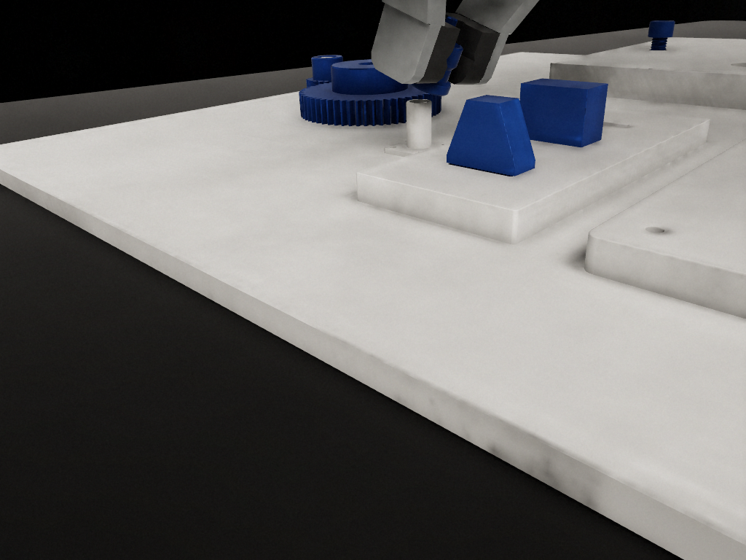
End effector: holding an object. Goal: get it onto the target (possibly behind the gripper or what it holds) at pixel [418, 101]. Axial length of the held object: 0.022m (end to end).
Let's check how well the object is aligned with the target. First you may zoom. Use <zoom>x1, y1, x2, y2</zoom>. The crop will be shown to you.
<zoom>380, 0, 520, 140</zoom>
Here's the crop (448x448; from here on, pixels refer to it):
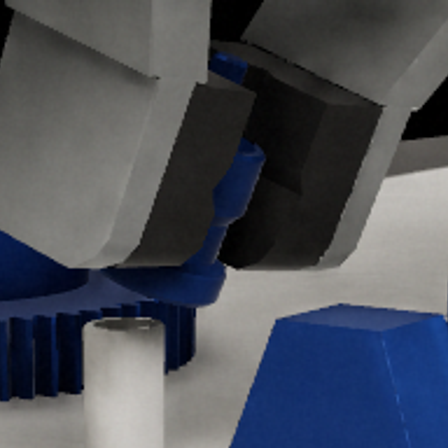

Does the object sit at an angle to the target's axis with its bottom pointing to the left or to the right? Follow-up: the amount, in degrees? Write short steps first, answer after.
Bottom at (151, 279)
20 mm back along its center line: (225, 74)
If it were straight, that would be at (151, 59)
The difference has a component of 73.5 px to the right
At about 10.72 px/mm, that's 73.5 / 10.72 = 6.9 mm
Its back end leans asin(6.9 / 20) = 20° that way, so its bottom points to the left
Answer: Left, 20°

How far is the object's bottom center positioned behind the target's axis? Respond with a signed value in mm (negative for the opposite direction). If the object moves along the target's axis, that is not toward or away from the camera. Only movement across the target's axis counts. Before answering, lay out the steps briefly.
Bottom at (151, 279), target at (123, 323)
Gap along the axis ≈ 4.9 mm
Pushed straight on, it lands at (151, 330)
Its miss has a component of 7.6 px toward the viewer
Scale that way ≈ 1.73 px/mm
Offset = 7.6 / 1.73 = 4.4 mm
Answer: -4.4

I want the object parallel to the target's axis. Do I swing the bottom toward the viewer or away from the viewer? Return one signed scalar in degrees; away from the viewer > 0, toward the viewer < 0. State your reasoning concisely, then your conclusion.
If it were straight, the object would be seen about 82° from end-on
It's seen about 75° from end-on
Its back end leans 82 - 75 = 7° toward the viewer, so its bottom points away from the viewer
Answer: -7
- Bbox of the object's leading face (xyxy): [85, 250, 216, 309]
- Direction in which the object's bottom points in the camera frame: [-0.30, 0.79, 0.54]
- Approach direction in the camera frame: [0.04, 0.90, 0.43]
